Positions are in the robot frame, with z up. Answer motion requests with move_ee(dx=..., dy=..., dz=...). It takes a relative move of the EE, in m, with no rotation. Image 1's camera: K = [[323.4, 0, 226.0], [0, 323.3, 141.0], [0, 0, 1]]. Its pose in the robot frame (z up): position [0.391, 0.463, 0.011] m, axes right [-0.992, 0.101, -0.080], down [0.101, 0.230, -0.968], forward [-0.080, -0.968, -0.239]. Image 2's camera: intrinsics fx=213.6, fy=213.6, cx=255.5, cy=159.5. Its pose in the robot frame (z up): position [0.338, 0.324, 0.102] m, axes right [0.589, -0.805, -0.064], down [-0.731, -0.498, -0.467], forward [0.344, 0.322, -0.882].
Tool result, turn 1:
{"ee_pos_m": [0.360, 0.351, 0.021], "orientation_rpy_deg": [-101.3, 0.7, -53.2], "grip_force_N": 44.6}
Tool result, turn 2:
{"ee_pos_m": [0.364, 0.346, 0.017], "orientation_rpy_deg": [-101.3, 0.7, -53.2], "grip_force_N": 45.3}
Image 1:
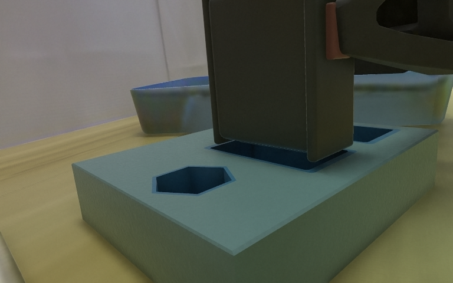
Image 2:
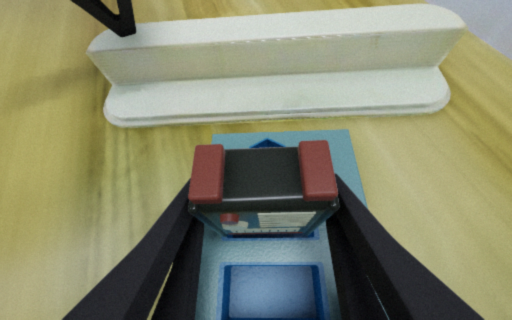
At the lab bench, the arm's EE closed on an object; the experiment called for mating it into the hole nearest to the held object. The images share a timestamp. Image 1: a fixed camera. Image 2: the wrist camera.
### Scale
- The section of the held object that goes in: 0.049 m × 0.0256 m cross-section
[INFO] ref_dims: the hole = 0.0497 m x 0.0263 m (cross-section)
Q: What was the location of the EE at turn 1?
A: [0.360, 0.351, 0.021]
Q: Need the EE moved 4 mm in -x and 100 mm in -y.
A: move_ee(dx=-0.004, dy=-0.100, dz=0.000)
